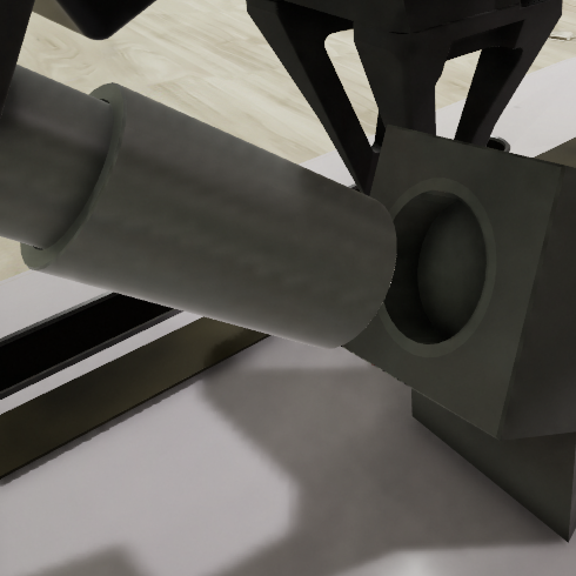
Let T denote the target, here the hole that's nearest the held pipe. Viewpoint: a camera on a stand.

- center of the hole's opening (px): [429, 265]
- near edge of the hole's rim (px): [486, 270]
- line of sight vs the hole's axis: 46 deg
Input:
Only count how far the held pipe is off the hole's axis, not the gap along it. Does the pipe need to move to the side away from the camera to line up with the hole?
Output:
Yes
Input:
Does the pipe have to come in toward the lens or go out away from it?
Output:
out
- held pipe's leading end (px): [343, 270]
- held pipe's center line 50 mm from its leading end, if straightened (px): [34, 244]
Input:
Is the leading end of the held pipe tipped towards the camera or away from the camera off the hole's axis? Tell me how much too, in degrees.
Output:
0 deg
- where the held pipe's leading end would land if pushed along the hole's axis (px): [455, 280]
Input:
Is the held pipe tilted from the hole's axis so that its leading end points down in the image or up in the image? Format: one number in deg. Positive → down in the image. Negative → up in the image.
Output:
12
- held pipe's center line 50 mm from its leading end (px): [55, 167]
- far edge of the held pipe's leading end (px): [299, 266]
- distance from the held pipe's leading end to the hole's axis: 7.8 mm
